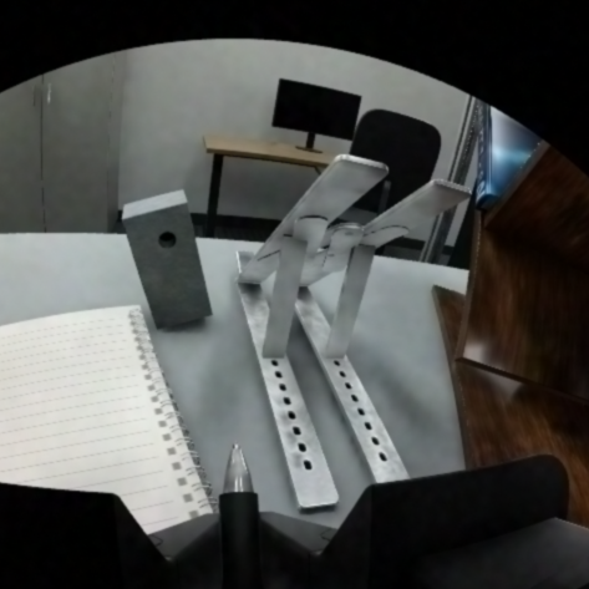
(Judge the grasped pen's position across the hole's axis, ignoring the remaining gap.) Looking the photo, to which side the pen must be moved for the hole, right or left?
Left
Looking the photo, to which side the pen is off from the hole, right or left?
Right
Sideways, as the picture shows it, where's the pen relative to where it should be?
Too far right
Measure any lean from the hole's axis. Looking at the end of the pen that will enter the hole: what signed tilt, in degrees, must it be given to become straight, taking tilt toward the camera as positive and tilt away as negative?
-17°
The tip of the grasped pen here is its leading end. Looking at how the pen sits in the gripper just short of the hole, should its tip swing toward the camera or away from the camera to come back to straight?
Its tip should swing 17° away from the camera.
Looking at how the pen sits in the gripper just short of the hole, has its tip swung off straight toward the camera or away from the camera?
Its tip has swung 17° toward the camera.
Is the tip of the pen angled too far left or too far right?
Too far right
